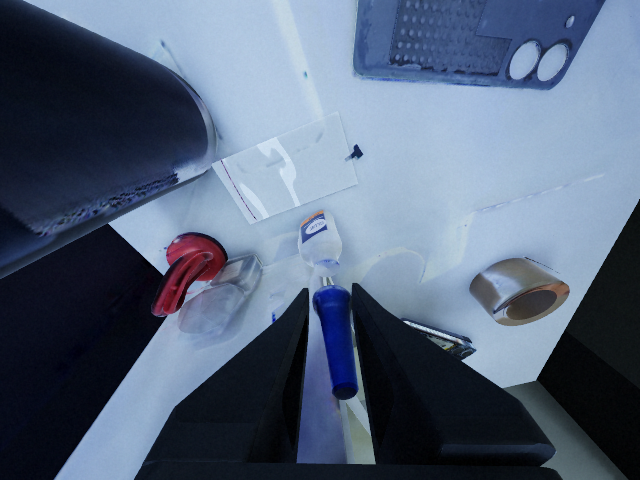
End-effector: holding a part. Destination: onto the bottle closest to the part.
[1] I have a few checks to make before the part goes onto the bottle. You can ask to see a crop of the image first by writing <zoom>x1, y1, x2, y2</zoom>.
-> <zoom>270, 190, 490, 410</zoom>
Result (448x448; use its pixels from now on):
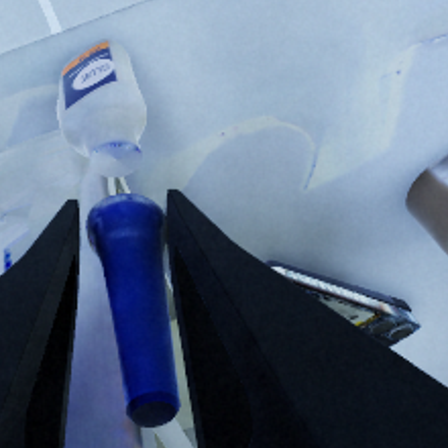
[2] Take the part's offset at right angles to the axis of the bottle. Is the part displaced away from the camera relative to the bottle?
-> Yes
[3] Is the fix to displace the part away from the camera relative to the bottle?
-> No
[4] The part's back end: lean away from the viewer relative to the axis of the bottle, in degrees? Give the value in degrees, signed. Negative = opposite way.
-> -7
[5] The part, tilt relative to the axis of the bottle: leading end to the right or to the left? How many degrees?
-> 0°
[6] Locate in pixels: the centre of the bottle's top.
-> (116, 159)
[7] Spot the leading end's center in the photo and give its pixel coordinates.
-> (125, 222)
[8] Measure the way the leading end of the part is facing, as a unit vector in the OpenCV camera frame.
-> [-0.05, -0.42, 0.91]
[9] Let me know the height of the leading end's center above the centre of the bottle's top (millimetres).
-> 25.4
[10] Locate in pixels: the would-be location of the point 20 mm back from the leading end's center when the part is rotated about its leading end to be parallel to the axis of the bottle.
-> (136, 286)
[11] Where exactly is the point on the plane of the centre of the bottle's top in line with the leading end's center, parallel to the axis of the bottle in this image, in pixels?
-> (115, 164)
